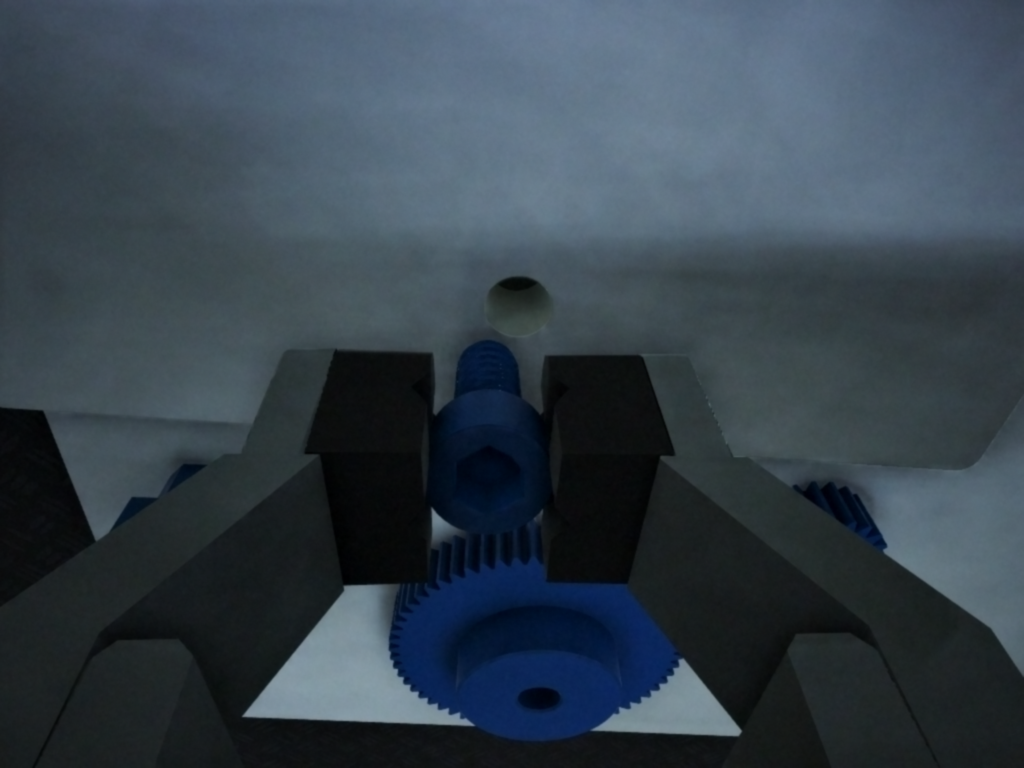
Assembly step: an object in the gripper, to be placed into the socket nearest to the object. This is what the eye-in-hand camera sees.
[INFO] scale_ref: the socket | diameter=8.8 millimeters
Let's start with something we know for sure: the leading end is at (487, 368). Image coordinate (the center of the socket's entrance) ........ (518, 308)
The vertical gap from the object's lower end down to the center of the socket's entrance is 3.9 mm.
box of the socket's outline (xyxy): [484, 277, 551, 336]
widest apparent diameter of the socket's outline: 67 px
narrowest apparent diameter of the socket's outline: 59 px
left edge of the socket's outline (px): (484, 308)
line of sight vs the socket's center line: 29.0°
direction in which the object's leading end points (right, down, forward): [-0.04, -0.41, 0.91]
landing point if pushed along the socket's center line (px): (488, 353)
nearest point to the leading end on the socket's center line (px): (518, 323)
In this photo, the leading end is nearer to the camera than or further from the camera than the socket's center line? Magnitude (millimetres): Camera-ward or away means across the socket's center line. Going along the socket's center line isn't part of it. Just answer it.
further, 7.1 mm
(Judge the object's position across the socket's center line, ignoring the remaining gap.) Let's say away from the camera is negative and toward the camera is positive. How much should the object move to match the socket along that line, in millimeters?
+7.1 mm
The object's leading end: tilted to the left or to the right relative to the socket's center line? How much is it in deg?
left, 1.5°
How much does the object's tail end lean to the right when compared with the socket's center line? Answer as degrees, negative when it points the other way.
1.5
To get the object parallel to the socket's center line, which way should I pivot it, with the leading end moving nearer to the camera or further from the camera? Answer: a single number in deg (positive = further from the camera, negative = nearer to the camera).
-11.1
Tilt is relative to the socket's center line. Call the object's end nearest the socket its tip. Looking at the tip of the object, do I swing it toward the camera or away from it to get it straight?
Toward
